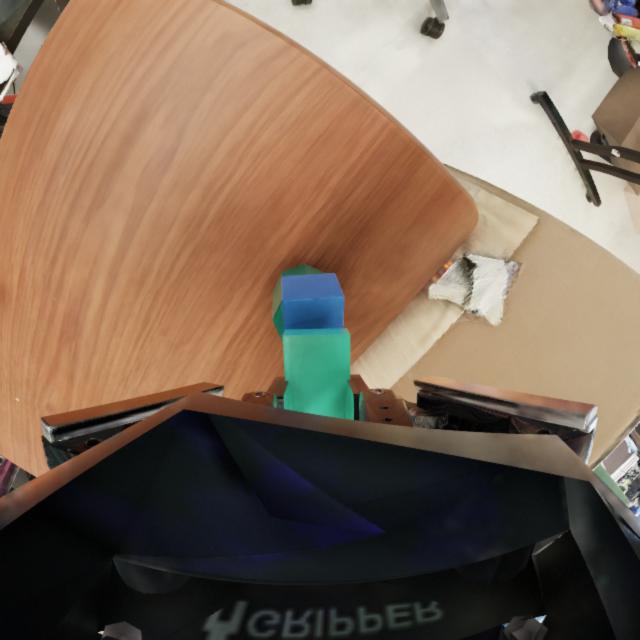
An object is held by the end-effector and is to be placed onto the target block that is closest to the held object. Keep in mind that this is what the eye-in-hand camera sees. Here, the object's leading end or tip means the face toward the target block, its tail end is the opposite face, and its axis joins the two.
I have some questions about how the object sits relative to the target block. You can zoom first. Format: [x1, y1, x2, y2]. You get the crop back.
[220, 260, 440, 480]
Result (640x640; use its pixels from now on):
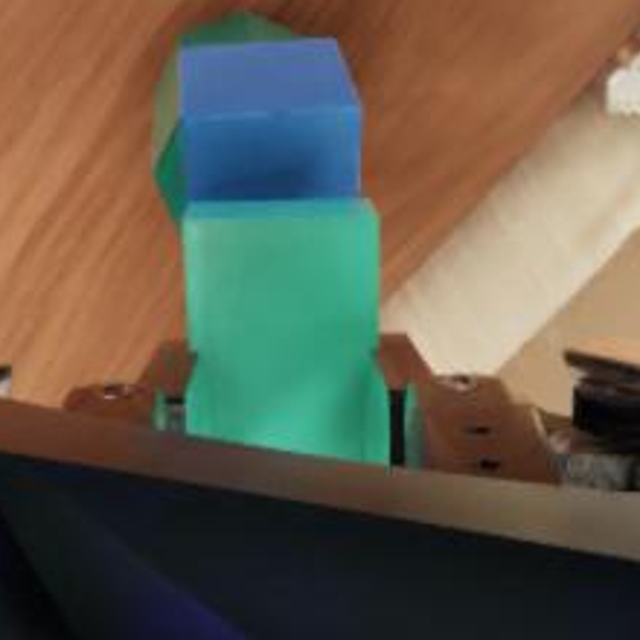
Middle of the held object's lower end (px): x=284, y=382
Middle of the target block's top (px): x=274, y=266
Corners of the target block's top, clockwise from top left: x=177, y=115, x=364, y=104, x=353, y=386, x=200, y=399
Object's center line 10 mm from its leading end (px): x=284, y=404
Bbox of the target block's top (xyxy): [177, 104, 364, 399]
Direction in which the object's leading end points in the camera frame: [-0.01, -0.14, 0.99]
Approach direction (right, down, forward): [-0.12, -0.50, 0.86]
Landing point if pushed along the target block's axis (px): x=272, y=314
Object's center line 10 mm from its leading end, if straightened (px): x=291, y=424
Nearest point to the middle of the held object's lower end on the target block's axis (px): x=286, y=332
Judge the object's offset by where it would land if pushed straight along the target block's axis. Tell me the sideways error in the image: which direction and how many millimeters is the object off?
Left, 1.8 mm
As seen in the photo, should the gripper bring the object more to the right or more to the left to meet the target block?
It should bring it more to the right.
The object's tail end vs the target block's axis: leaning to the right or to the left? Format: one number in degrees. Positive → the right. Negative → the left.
-3
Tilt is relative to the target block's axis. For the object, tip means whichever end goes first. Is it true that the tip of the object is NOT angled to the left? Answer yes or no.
yes
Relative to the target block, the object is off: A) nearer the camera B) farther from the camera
B
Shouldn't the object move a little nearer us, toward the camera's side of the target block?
Yes
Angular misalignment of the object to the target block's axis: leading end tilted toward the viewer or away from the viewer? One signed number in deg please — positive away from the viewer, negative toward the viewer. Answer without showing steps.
23
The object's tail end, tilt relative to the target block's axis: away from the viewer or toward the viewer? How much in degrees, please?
23° toward
